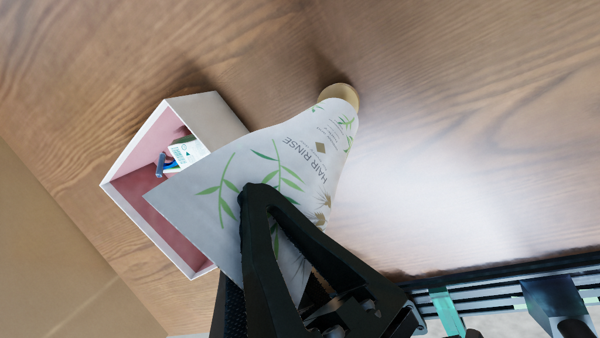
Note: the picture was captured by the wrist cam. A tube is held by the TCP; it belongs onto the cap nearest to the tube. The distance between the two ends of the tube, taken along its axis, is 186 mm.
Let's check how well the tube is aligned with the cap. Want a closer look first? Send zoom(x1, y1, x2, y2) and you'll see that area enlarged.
zoom(240, 70, 390, 220)
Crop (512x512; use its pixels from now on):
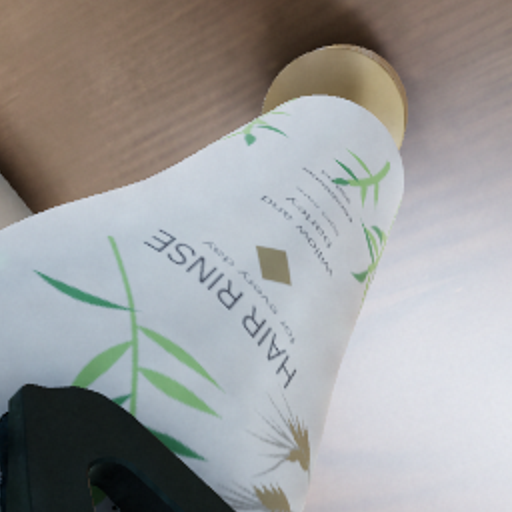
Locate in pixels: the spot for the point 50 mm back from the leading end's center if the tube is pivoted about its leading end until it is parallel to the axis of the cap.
(288, 222)
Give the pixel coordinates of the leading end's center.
(321, 178)
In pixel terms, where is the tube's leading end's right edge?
(404, 185)
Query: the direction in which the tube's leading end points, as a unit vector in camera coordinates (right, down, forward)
[0.35, -0.45, 0.82]
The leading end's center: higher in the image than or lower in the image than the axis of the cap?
lower
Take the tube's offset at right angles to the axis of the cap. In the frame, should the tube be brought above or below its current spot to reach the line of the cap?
Above
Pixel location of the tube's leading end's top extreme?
(324, 94)
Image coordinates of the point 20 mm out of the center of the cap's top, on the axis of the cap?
(321, 134)
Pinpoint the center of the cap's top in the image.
(331, 124)
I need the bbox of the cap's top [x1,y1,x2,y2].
[260, 47, 404, 196]
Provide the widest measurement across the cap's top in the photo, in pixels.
150 px
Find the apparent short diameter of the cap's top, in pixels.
143 px
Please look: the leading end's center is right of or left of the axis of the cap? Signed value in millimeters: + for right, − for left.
+2.6
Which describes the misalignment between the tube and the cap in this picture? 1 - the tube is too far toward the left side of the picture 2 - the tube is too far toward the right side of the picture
2
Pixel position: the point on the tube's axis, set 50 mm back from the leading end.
(274, 238)
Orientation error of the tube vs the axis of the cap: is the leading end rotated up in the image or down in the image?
up
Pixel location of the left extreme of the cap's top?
(259, 121)
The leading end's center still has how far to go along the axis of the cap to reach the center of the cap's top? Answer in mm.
Can't tell exactly when looking along the axis: about 18 to 47 mm. A side view would help.
